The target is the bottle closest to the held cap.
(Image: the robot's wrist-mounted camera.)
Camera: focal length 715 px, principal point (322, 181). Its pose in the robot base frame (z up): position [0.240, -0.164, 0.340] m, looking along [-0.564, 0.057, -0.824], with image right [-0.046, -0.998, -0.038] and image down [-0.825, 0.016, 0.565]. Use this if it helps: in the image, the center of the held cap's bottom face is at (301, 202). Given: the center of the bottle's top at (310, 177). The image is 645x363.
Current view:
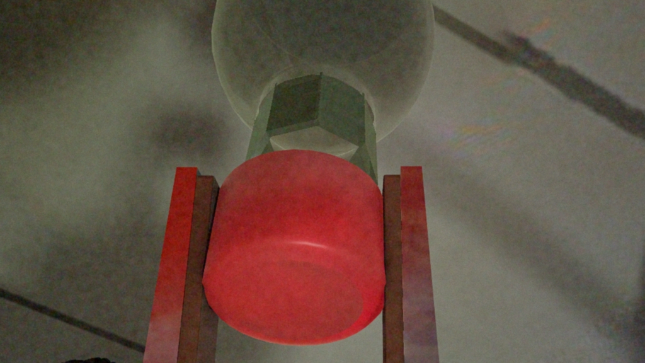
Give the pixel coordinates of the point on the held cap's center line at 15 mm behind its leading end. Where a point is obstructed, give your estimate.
(296, 265)

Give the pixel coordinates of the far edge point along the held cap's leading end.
(296, 251)

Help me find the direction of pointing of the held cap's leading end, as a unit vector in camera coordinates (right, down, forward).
[0.04, -0.72, 0.69]

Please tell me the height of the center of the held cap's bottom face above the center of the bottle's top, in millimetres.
4

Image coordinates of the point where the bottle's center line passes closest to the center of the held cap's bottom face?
(309, 189)

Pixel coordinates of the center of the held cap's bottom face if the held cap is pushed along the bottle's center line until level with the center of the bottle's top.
(303, 189)

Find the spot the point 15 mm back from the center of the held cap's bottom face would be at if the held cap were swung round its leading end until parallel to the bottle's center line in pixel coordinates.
(296, 253)

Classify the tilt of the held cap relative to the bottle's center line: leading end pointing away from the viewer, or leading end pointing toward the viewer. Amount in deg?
11.6° toward

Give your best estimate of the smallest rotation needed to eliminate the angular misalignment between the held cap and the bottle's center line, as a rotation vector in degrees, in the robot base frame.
[1, 12, 0]

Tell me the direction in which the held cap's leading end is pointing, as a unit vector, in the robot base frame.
[0.20, -0.01, -0.98]

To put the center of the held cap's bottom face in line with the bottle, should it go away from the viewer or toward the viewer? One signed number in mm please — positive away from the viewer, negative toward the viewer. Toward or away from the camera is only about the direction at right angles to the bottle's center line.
-3

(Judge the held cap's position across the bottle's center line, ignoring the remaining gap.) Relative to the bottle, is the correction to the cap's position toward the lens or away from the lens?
Toward the lens

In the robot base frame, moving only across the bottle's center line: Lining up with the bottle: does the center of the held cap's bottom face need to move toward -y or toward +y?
-y

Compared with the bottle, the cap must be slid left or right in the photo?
Right

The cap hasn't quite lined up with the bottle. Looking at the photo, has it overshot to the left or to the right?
It has overshot to the left.
